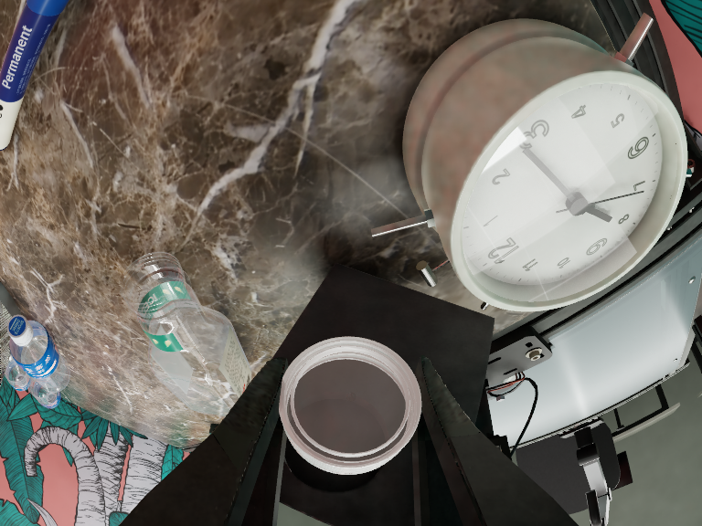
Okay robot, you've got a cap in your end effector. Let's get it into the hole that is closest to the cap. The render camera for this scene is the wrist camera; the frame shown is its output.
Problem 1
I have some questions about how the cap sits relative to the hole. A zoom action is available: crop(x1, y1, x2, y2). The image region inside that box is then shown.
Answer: crop(250, 306, 470, 526)
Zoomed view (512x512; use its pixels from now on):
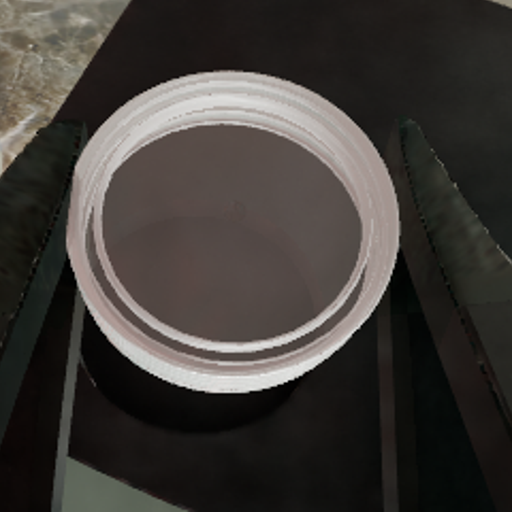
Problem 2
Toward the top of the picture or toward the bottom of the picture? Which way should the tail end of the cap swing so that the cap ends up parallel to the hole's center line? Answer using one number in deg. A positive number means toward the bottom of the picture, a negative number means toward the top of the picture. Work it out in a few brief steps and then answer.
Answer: Leading end at (226, 248)
10 mm back along its center line: (231, 225)
If it were straight, that would be at (230, 224)
The difference has a component of 1.2 px toward the bottom of the picture
At about 7.36 px/mm, that's 1.2 / 7.36 = 0.2 mm
Its tail end leans asin(0.2 / 10) = 1° that way, so its leading end points toward the top of the picture
So: -1
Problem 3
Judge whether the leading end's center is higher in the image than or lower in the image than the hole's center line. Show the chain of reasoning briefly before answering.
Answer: Leading end at (226, 248), hole at (197, 312)
Gap along the axis ≈ 28.6 mm
Pushed straight in, it lands at (218, 296)
Its miss has a component of 16.3 px toward the top of the picture
Scale that way ≈ 5.48 px/mm
Offset = 16.3 / 5.48 = 3.0 mm
So: Higher
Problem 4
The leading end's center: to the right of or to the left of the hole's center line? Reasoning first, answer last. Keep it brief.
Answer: Leading end at (226, 248), hole at (197, 312)
Gap along the axis ≈ 28.6 mm
Pushed straight in, it lands at (218, 296)
Its miss has a component of 21.2 px to the right
Scale that way ≈ 5.94 px/mm
Offset = 21.2 / 5.94 = 3.6 mm
So: Right
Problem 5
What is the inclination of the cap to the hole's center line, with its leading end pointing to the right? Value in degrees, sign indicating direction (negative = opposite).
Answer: -1
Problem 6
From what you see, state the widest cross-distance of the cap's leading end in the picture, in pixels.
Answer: 298 px
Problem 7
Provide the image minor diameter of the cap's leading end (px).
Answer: 273 px
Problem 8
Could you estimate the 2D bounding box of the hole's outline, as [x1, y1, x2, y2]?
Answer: [69, 199, 323, 433]
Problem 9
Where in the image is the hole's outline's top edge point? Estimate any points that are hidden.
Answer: (199, 198)
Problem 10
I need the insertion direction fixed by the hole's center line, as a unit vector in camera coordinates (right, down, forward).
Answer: [-0.06, 0.70, 0.71]
